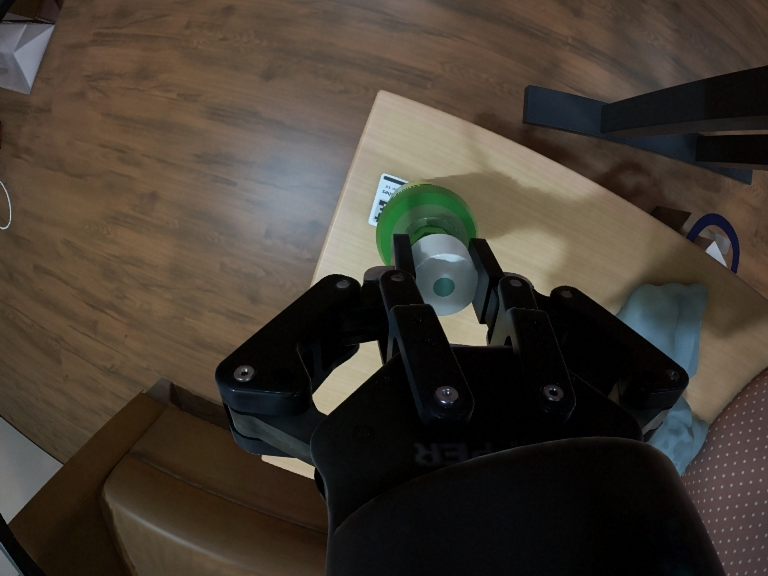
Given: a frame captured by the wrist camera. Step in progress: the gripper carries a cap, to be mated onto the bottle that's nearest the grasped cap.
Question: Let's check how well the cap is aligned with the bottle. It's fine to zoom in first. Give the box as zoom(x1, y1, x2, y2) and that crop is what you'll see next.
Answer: zoom(370, 200, 490, 320)
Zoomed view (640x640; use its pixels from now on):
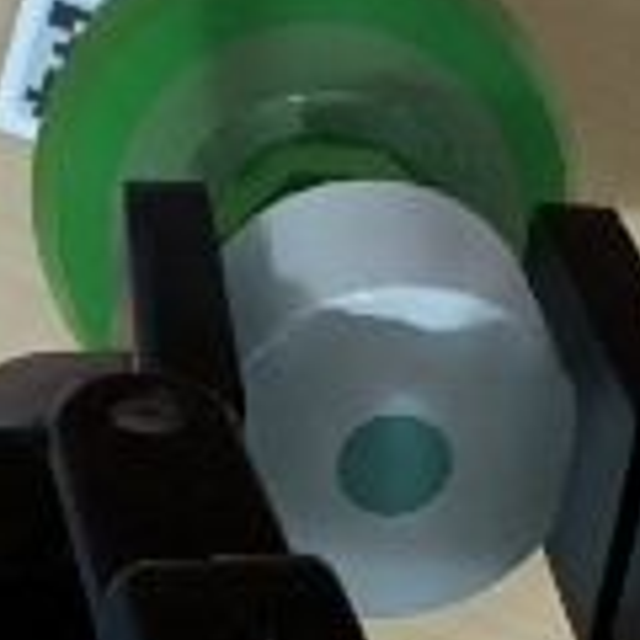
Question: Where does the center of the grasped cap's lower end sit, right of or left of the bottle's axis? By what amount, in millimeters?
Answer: 0.4 mm right
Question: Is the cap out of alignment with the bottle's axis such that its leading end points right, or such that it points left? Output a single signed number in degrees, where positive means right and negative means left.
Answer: -4
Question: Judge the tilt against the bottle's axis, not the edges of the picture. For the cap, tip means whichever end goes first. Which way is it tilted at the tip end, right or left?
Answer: left
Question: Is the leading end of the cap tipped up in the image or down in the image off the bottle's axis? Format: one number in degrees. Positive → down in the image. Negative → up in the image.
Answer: -15
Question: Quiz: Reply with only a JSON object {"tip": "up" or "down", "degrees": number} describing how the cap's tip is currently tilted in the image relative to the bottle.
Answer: {"tip": "up", "degrees": 15}
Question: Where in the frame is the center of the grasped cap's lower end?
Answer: [358, 337]
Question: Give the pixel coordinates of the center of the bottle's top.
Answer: [341, 298]
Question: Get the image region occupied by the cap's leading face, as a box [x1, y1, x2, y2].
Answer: [181, 175, 531, 487]
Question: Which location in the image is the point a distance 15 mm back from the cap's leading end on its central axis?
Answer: [383, 427]
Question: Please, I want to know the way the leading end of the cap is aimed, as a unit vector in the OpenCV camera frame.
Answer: [-0.02, -0.53, 0.85]
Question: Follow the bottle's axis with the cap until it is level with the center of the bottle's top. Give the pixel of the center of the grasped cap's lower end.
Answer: [346, 302]
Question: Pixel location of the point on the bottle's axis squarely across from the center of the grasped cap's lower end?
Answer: [353, 332]
